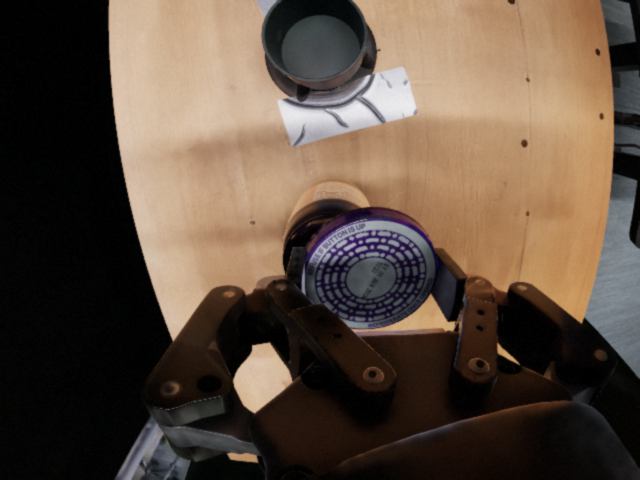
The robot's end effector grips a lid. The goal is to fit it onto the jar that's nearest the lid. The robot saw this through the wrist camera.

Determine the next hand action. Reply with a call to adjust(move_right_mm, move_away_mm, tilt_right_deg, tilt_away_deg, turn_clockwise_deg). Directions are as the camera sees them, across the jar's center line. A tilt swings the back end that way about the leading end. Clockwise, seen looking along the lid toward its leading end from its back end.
adjust(-20.6, 13.8, -2, -9, 0)
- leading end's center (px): (369, 269)
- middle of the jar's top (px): (331, 267)
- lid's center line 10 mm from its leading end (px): (372, 281)
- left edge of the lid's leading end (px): (301, 275)
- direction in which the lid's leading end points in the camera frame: [-0.01, -0.48, 0.88]
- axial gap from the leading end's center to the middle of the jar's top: 34.8 mm
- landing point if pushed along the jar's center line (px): (363, 244)
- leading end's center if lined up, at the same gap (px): (329, 296)
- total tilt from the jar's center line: 9°
